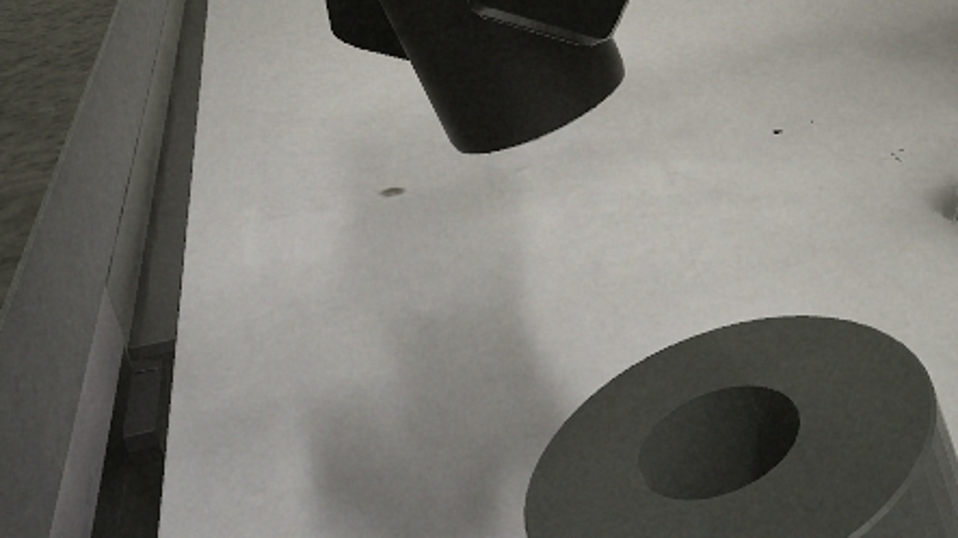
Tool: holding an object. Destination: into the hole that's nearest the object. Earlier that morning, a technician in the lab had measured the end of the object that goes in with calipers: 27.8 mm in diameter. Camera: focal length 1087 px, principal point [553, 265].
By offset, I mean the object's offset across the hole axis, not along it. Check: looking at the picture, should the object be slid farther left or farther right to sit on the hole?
Farther right

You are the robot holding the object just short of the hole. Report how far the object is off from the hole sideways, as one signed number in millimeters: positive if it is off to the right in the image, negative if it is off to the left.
-3.7 mm

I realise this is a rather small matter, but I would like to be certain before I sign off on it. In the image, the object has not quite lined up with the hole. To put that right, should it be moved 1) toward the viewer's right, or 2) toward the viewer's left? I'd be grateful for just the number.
1

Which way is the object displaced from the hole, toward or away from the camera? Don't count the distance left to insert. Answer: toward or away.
away

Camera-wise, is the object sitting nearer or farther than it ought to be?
farther

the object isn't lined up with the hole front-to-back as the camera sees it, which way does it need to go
forward, toward the camera
